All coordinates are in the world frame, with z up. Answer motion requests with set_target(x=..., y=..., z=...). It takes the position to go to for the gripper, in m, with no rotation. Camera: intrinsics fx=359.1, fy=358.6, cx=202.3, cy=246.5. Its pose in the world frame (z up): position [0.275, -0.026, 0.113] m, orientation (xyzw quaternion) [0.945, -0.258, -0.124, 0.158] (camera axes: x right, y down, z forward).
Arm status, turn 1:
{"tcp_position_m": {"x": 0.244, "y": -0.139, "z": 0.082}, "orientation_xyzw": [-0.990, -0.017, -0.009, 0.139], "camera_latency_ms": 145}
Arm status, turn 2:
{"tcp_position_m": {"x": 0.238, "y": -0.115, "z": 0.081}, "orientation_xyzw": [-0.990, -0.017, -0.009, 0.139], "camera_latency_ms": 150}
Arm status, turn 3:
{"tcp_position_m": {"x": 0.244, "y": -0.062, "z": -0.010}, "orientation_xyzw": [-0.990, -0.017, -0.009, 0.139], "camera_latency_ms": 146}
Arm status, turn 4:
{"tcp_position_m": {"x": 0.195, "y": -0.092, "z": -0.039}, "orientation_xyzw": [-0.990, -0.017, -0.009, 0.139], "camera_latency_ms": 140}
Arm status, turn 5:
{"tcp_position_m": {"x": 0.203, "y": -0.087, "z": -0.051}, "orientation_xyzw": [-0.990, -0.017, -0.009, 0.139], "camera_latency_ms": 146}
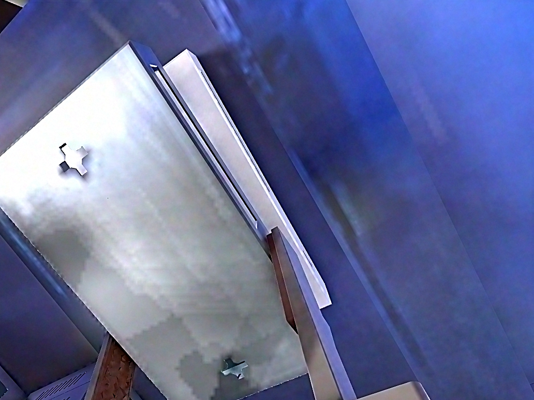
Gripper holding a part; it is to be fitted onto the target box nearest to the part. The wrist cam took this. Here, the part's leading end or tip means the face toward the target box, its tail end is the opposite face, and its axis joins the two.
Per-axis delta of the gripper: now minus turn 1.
{"x": -0.041, "y": 0.052, "z": -0.133}
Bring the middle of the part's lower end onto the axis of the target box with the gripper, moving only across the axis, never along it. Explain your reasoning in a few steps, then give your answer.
Now at {"x": 0.203, "y": -0.087, "z": -0.051}
Move by {"x": 0.007, "y": -0.001, "z": 0.000}
x: 0.203 + 0.007 = 0.210
y: -0.087 - 0.001 = -0.088
z: -0.051 + 0.000 = -0.051
Answer: set_target(x=0.210, y=-0.088, z=-0.051)
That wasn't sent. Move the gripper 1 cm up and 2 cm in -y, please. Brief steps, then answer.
Now at {"x": 0.203, "y": -0.087, "z": -0.051}
Move by {"x": 0.000, "y": -0.020, "z": 0.010}
x: 0.203 + 0.000 = 0.203
y: -0.087 - 0.020 = -0.107
z: -0.051 + 0.010 = -0.041
Answer: set_target(x=0.203, y=-0.107, z=-0.041)
